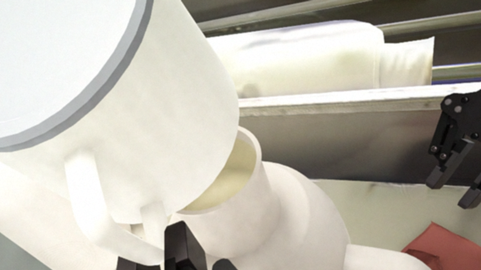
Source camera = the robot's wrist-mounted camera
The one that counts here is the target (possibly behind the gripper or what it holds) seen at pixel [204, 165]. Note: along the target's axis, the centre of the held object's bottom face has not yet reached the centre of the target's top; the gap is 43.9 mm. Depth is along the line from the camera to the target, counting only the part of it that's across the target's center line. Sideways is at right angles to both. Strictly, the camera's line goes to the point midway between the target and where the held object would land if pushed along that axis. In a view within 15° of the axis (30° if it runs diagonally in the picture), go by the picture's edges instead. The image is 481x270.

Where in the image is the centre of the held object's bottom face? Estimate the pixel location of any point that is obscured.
[142, 127]
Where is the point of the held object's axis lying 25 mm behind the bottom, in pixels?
[114, 101]
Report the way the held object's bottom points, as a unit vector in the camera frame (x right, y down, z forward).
[0.41, 0.31, 0.86]
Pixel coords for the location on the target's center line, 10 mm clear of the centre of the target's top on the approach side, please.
[197, 154]
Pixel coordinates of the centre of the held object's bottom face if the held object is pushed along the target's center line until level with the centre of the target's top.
[181, 182]
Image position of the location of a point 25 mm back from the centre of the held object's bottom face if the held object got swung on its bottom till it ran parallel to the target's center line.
[114, 86]
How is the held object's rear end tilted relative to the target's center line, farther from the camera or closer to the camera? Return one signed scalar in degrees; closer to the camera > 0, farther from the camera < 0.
17.5
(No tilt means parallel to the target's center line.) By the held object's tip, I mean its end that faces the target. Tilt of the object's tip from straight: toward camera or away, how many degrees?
Away, 17.5°
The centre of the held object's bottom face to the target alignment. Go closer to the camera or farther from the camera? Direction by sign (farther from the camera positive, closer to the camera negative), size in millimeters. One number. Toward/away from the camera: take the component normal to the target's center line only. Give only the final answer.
1.1
